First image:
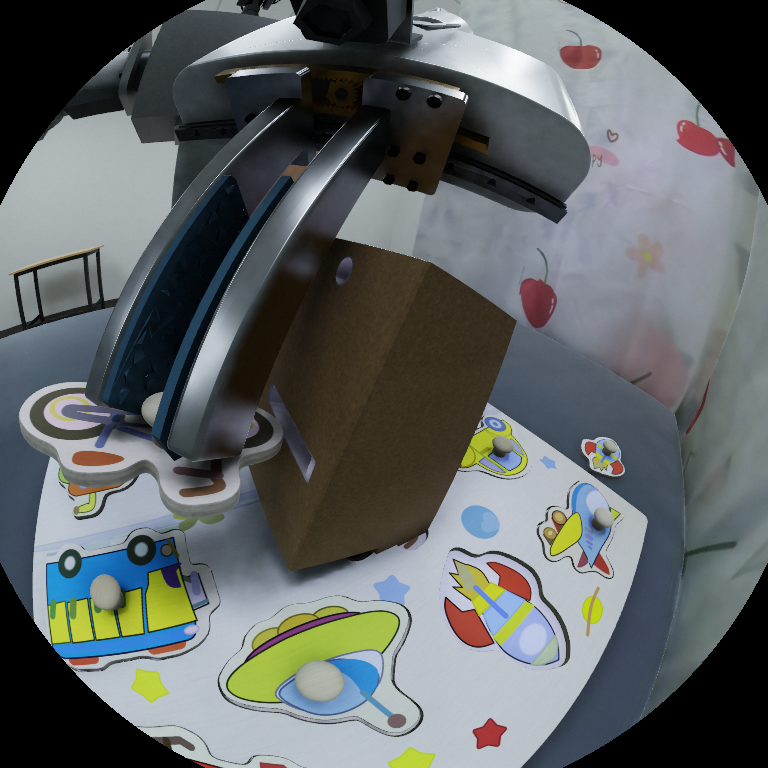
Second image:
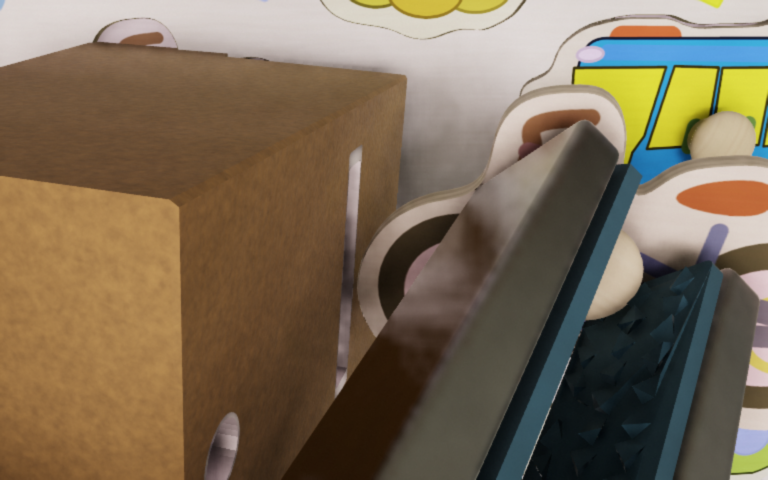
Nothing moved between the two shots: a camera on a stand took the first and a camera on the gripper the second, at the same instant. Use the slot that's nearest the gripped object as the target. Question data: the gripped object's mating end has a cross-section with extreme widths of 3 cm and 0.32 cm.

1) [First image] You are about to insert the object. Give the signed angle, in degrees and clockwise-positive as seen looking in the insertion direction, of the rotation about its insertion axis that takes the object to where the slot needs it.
+9°
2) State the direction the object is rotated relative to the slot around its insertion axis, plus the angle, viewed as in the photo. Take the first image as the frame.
counterclockwise, 9°
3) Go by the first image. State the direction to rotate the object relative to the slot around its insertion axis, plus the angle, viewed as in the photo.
clockwise, 9°
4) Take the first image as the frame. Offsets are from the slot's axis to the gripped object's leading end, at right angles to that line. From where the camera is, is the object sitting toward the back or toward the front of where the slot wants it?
back
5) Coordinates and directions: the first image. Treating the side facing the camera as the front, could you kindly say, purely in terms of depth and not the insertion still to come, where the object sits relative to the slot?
Behind it
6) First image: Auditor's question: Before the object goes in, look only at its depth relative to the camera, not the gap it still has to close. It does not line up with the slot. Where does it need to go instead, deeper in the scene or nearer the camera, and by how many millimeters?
Nearer the camera, 1 mm
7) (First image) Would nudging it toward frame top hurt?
No
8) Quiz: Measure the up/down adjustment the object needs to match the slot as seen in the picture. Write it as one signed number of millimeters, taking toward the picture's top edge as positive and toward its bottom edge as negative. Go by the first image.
+1 mm
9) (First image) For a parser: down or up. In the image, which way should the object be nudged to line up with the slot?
up
